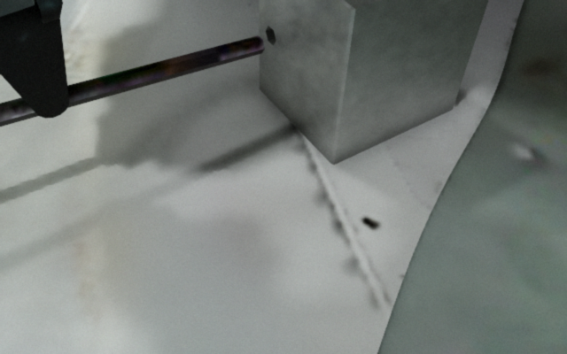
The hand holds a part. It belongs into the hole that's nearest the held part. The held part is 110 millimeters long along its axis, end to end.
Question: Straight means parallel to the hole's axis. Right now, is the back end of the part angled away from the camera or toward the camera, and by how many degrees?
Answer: Toward the camera, 3 degrees
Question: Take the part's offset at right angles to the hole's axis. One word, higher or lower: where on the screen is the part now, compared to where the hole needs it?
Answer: lower
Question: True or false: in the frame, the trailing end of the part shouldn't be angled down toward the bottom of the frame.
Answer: False
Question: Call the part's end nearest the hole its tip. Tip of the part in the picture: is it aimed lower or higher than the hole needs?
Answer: lower
